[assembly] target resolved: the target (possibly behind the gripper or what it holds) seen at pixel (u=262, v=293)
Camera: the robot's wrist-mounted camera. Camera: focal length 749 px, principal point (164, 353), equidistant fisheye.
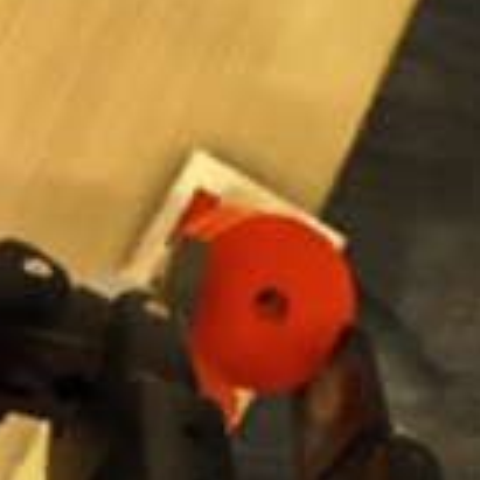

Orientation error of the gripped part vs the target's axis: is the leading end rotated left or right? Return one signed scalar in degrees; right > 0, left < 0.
-2
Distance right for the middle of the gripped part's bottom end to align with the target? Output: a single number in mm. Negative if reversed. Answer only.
3.8
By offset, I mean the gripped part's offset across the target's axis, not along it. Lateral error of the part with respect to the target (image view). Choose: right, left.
Left
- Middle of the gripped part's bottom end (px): (259, 299)
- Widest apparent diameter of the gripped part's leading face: 169 px
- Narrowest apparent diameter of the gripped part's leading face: 164 px
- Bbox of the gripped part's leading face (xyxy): [175, 214, 339, 382]
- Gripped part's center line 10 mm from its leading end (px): (269, 304)
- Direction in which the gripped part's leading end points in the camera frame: [-0.09, -0.17, 0.98]
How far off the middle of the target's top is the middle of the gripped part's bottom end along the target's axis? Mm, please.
Can't tell exactly from nearly end-on: about 3 to 22 mm. A look from the side would settle it.
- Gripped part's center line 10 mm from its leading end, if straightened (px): (267, 308)
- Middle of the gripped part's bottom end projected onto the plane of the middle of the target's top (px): (247, 286)
